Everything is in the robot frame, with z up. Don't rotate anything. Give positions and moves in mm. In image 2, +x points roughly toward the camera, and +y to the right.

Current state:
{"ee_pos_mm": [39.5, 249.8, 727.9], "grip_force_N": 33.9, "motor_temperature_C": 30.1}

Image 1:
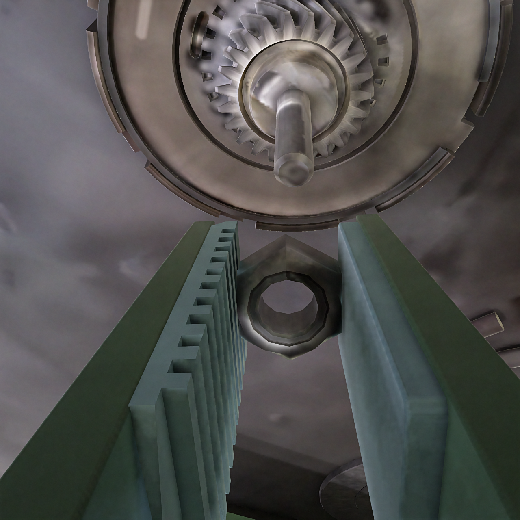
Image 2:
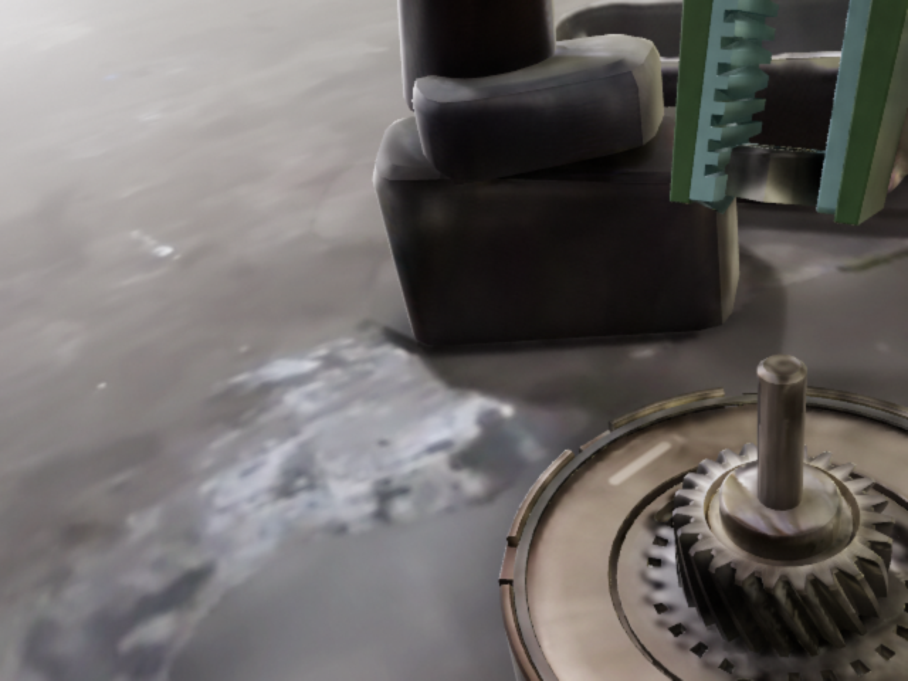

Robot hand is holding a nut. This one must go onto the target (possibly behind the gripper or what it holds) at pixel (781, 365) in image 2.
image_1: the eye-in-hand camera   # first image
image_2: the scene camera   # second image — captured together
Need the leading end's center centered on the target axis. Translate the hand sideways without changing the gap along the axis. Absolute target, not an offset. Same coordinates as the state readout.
[40.0, 250.8, 727.9]

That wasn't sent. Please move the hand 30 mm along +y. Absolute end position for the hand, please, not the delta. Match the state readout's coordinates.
[39.5, 279.8, 727.9]

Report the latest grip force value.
33.9 N
